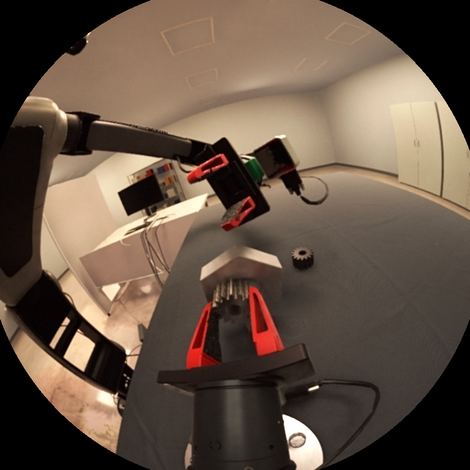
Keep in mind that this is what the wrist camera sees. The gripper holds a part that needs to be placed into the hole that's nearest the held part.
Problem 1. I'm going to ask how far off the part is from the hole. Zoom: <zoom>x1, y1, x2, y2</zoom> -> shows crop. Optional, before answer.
<zoom>210, 230, 310, 330</zoom>
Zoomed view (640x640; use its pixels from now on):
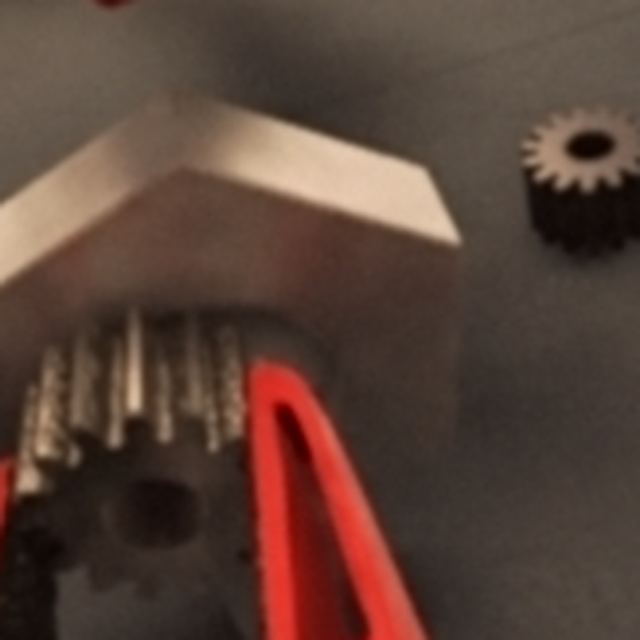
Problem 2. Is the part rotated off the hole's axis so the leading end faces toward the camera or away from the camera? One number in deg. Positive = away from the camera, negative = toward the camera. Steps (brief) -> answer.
Leading end at (153,405)
20 mm back along its center line: (154,490)
If it were straight, that would be at (161,495)
The difference has a component of 5.9 px toward the camera
At about 4.23 px/mm, that's 5.9 / 4.23 = 1.4 mm
Its tail end leans asin(1.4 / 20) = 4° that way, so its leading end points away from the camera
Final answer: 4
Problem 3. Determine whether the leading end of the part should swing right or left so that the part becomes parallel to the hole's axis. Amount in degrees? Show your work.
Leading end at (153,405)
20 mm back along its center line: (154,490)
If it were straight, that would be at (161,495)
The difference has a component of 5.7 px left
At about 6.59 px/mm, that's 5.7 / 6.59 = 0.9 mm
Its tail end leans asin(0.9 / 20) = 3° that way, so its leading end points right
Final answer: Left, 3°
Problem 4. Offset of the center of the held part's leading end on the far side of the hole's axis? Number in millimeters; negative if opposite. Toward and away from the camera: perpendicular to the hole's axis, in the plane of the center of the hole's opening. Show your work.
Leading end at (153,405), hole at (217,399)
Gap along the axis ≈ 4.1 mm
Pushed straight in, it lands at (151,388)
Its miss has a component of 18.8 px toward the camera
Scale that way ≈ 4.17 px/mm
Offset = 18.8 / 4.17 = 4.5 mm
Final answer: -4.5
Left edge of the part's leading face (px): (28,415)
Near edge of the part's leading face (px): (138,304)
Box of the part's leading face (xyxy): [28, 304, 279, 493]
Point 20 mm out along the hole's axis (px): (230,486)
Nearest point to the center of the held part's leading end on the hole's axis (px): (219,416)
